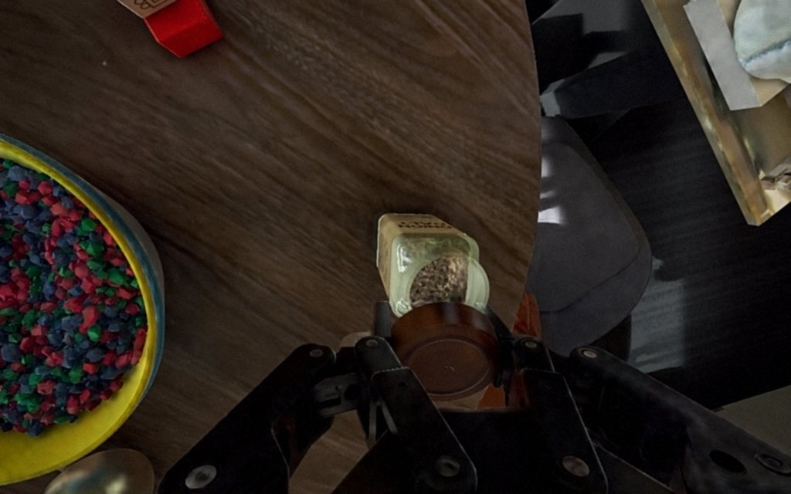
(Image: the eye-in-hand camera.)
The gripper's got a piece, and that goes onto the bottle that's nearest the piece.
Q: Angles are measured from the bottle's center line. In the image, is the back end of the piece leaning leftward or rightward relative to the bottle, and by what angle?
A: Leftward, 6°

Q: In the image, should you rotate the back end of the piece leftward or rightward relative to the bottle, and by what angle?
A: Rightward, 6°

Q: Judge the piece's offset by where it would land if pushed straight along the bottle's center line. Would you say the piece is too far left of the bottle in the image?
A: Yes

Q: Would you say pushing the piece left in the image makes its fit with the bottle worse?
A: Yes

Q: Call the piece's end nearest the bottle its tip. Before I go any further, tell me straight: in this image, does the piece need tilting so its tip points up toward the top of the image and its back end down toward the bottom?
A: No

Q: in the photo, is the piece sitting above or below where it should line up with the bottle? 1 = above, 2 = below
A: 2

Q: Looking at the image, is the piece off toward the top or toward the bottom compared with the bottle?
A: It's off toward the bottom of the image.

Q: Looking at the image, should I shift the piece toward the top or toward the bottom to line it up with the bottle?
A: Shift it toward the top of the image.
